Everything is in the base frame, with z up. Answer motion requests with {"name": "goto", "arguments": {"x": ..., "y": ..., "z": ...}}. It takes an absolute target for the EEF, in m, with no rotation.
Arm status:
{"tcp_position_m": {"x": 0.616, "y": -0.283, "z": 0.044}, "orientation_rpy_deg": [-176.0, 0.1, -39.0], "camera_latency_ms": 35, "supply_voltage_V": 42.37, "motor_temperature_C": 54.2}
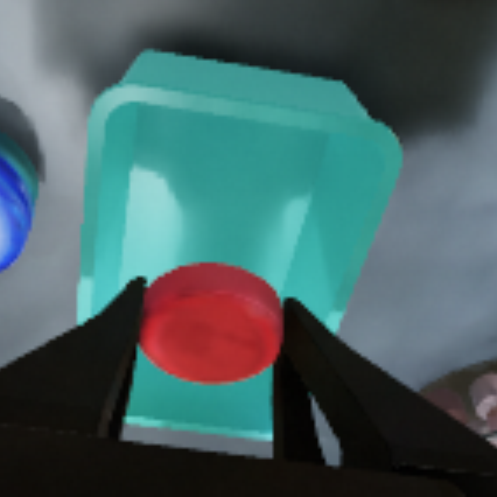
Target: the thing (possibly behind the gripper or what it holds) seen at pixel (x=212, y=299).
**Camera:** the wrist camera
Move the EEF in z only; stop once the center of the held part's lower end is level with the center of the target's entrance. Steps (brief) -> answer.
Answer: Now at {"x": 0.616, "y": -0.283, "z": 0.044}
Move by {"x": 0.000, "y": 0.000, "z": -0.006}
x: 0.616 + 0.000 = 0.616
y: -0.283 + 0.000 = -0.283
z: 0.044 - 0.006 = 0.038
So: {"name": "goto", "arguments": {"x": 0.616, "y": -0.283, "z": 0.038}}
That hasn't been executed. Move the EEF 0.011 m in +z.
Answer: {"name": "goto", "arguments": {"x": 0.616, "y": -0.283, "z": 0.055}}
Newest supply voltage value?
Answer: 42.37 V
